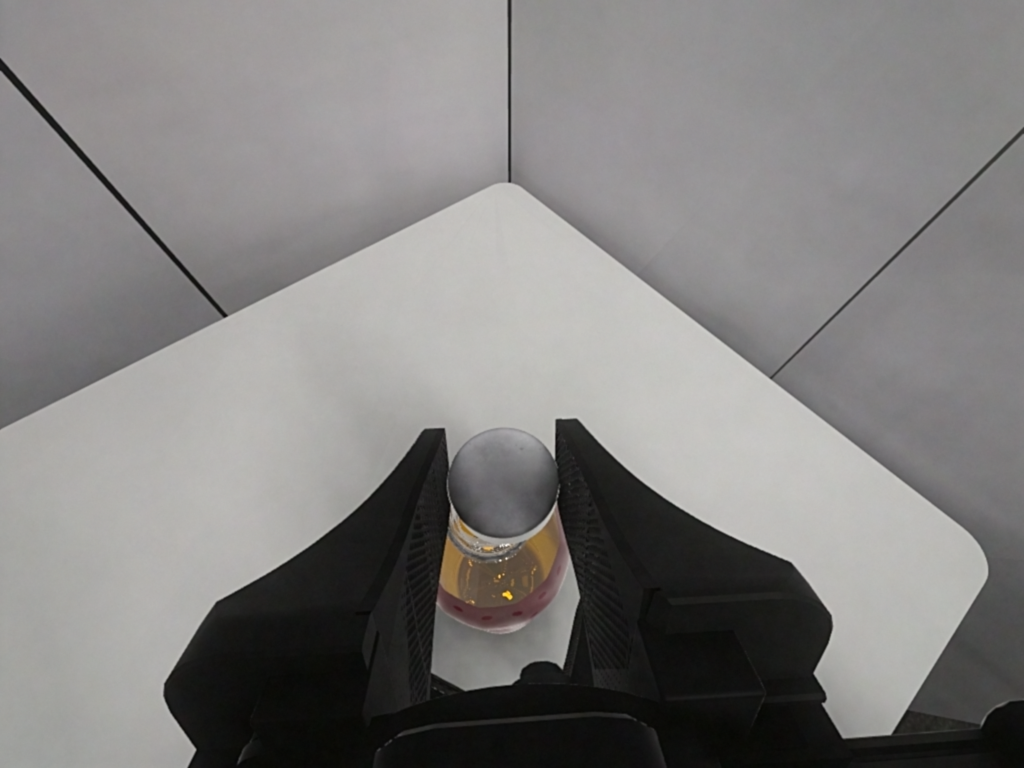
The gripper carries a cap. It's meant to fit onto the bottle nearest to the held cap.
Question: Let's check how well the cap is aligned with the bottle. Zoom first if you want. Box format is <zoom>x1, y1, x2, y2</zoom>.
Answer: <zoom>410, 390, 610, 590</zoom>
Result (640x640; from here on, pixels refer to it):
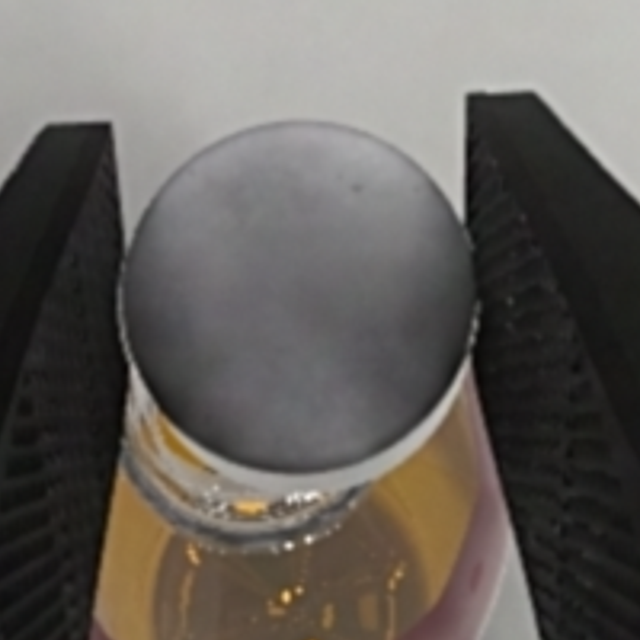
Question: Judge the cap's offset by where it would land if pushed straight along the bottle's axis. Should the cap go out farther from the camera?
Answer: No
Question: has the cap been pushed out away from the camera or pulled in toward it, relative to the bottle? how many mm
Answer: pushed out away from the camera, 0.6 mm
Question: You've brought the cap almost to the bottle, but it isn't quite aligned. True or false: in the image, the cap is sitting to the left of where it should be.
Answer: False
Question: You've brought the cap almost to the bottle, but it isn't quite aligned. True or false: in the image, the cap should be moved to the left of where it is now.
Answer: True
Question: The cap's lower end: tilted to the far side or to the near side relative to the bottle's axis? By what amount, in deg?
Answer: far side, 2 deg
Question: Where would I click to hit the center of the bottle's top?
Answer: (247,350)
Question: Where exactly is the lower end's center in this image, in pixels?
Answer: (304,320)
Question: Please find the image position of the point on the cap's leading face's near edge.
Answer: (323,493)
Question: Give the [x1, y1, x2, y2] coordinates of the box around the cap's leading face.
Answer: [139, 164, 469, 494]
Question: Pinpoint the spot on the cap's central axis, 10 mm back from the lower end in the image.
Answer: (298,290)
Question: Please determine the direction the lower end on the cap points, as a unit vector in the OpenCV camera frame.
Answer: [0.03, 0.47, 0.88]
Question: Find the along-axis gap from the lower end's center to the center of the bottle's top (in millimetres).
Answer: 5.2 mm
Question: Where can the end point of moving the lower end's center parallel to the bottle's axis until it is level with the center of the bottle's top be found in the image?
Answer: (304,336)
